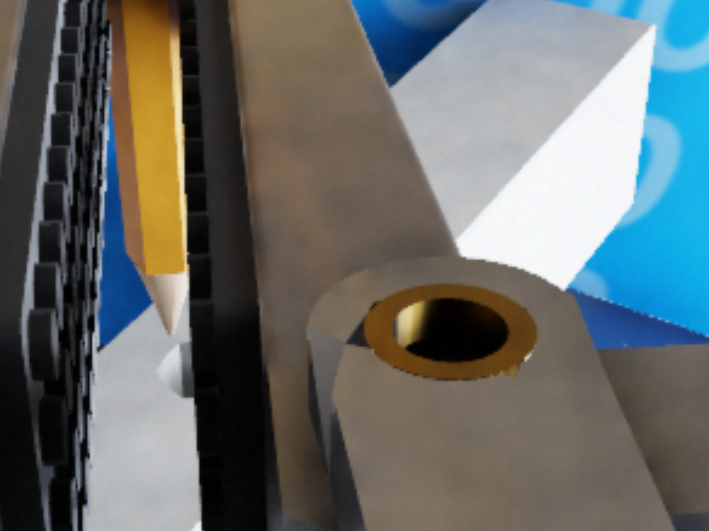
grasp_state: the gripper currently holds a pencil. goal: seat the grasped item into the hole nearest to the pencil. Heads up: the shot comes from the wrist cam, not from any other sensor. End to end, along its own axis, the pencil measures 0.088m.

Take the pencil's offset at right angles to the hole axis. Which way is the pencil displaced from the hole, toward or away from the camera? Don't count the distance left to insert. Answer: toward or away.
away
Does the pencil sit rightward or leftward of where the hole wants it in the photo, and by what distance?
Leftward, 3 mm
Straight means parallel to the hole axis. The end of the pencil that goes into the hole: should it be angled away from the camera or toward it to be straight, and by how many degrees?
Toward the camera, 9°
